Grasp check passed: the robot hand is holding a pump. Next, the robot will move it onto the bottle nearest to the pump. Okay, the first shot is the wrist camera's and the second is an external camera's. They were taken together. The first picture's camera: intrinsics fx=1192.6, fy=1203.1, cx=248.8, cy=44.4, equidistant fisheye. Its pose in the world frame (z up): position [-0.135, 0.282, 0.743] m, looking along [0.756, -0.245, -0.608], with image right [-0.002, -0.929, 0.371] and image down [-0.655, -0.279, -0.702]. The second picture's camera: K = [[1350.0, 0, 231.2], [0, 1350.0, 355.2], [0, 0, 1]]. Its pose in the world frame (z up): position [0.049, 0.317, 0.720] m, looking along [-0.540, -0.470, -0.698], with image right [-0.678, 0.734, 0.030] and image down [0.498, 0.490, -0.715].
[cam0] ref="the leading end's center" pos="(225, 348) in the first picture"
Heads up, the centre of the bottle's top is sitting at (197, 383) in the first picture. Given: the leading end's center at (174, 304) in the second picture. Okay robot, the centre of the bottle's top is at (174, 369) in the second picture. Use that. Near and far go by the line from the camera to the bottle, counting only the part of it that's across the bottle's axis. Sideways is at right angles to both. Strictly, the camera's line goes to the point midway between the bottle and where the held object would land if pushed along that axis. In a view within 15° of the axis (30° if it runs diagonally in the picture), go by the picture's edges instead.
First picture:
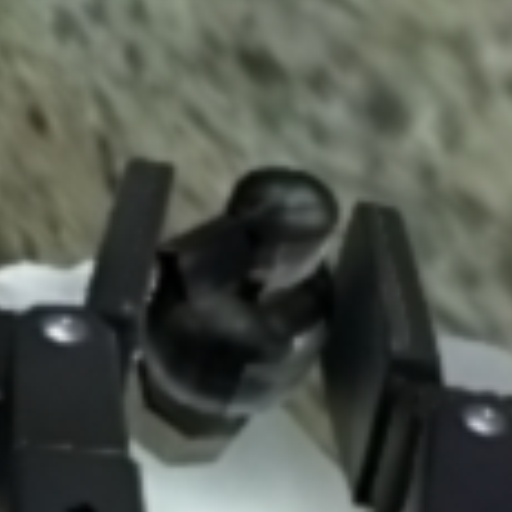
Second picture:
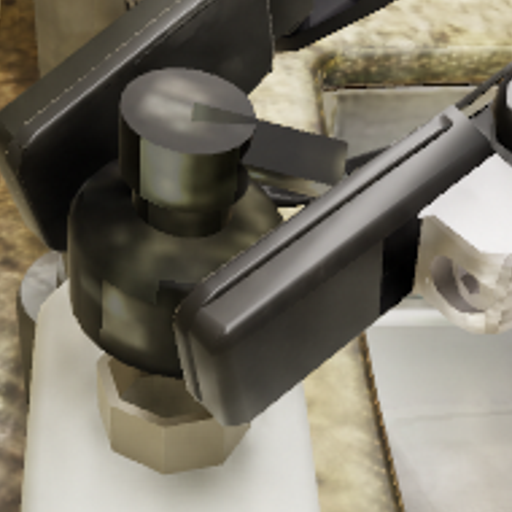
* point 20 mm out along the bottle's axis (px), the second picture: (174, 246)
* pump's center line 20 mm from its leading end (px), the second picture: (182, 183)
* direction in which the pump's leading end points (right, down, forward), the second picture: [-0.08, 0.63, 0.78]
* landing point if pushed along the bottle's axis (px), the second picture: (174, 367)
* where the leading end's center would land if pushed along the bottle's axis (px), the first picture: (200, 385)
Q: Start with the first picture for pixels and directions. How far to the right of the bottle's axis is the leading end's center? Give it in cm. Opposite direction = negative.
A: 0.05
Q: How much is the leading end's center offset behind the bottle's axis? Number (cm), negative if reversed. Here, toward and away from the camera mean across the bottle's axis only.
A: -0.01
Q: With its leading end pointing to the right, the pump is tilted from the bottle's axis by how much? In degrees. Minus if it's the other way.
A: 7
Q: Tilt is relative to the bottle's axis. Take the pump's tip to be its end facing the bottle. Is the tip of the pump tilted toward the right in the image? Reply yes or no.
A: yes
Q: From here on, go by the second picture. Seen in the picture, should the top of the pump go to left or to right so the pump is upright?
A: left
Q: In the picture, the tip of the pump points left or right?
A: left
